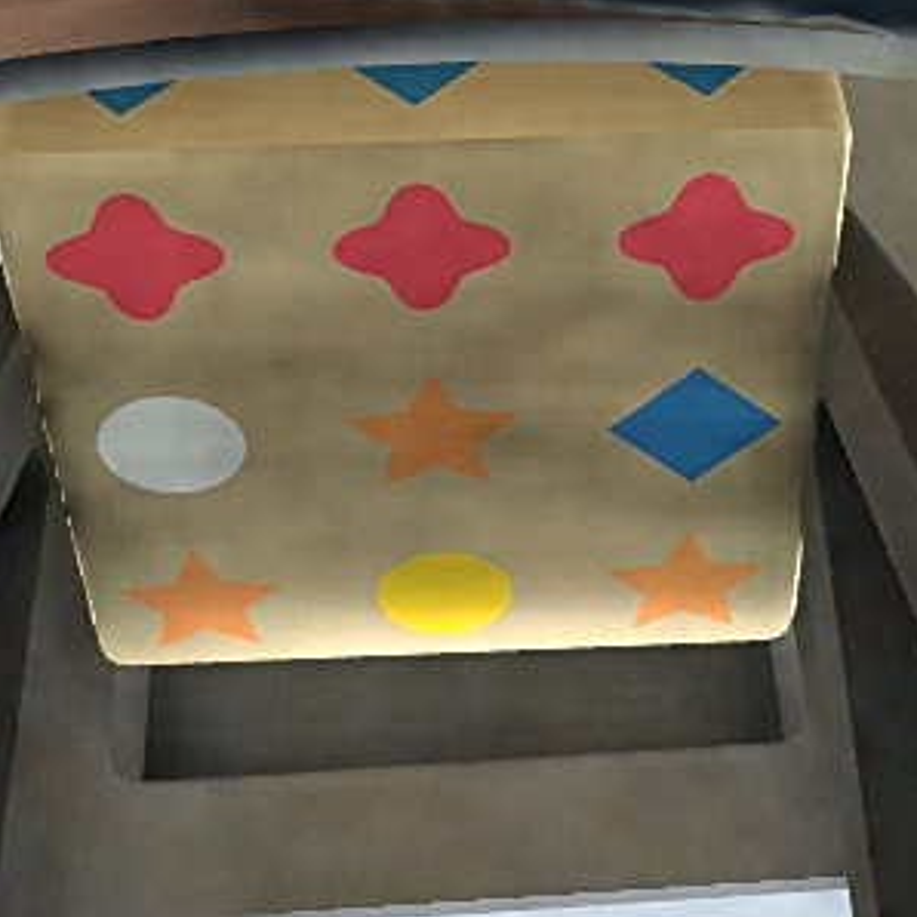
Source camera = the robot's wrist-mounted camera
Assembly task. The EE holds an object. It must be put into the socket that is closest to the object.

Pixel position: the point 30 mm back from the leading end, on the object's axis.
(432, 153)

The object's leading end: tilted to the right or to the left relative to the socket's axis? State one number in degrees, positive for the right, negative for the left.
-0.9

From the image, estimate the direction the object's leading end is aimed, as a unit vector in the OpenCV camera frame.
[0.01, 0.75, 0.66]

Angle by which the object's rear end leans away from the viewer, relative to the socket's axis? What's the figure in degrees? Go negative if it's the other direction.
+7.0

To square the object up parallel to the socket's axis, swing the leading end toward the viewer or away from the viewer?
Away

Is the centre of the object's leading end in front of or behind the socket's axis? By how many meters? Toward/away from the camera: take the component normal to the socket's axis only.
Behind, 0.003 m

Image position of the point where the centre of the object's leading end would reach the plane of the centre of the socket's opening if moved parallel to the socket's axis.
(449, 434)

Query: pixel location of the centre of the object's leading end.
(446, 401)

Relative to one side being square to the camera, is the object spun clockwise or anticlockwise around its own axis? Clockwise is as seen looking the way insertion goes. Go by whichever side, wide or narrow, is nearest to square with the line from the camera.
Clockwise

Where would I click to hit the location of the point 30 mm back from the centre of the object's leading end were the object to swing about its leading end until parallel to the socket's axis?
(429, 186)

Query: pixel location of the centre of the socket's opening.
(449, 463)
